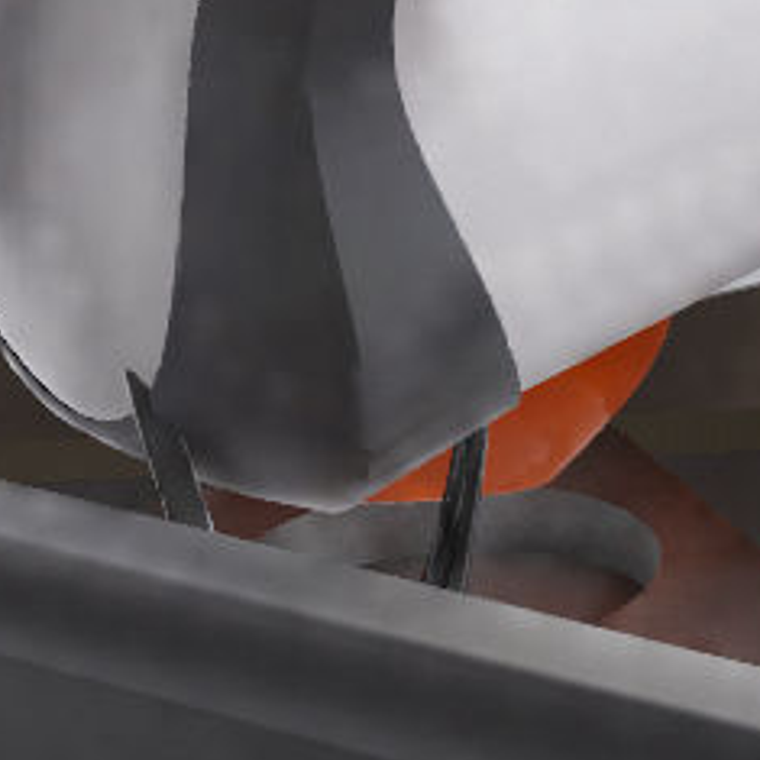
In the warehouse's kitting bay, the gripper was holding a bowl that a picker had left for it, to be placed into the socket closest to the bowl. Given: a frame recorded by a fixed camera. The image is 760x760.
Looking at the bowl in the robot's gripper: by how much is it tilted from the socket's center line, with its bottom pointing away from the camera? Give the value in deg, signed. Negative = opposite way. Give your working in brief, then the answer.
Bottom at (421, 487)
10 mm back along its center line: (418, 433)
If it were straight, that would be at (417, 436)
The difference has a component of 5.5 px further from the camera
At about 2.02 px/mm, that's 5.5 / 2.02 = 2.7 mm
Its tail end leans asin(2.7 / 10) = 16° that way, so its bottom points nearer to the camera
Answer: -16
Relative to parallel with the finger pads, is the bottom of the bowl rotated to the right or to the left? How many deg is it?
Can't tell exactly from this view: somewhere between 29 degrees left and 36 degrees right. A closer look or another angle would help.
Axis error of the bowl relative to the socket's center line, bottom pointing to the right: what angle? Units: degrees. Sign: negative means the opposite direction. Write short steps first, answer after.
Bottom at (421, 487)
10 mm back along its center line: (418, 433)
If it were straight, that would be at (417, 436)
The difference has a component of 2.1 px to the right
At about 5.53 px/mm, that's 2.1 / 5.53 = 0.4 mm
Its tail end leans asin(0.4 / 10) = 2° that way, so its bottom points to the left
Answer: -2
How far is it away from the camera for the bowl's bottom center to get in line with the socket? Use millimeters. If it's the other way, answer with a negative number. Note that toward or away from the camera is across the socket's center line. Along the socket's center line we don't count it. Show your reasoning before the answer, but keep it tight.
Bottom at (421, 487), socket at (440, 569)
Gap along the axis ≈ 11.7 mm
Pushed straight in, it lands at (427, 547)
Its miss has a component of 22.8 px further from the camera
Scale that way ≈ 2.13 px/mm
Offset = 22.8 / 2.13 = 10.7 mm
Answer: -10.7
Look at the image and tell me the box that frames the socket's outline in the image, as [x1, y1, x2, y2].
[219, 484, 659, 660]
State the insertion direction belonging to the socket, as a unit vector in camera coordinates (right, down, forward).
[0.09, 0.91, 0.40]
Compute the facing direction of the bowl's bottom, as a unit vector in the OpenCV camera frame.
[0.06, 0.99, 0.14]
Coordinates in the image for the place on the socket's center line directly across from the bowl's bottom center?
(434, 509)
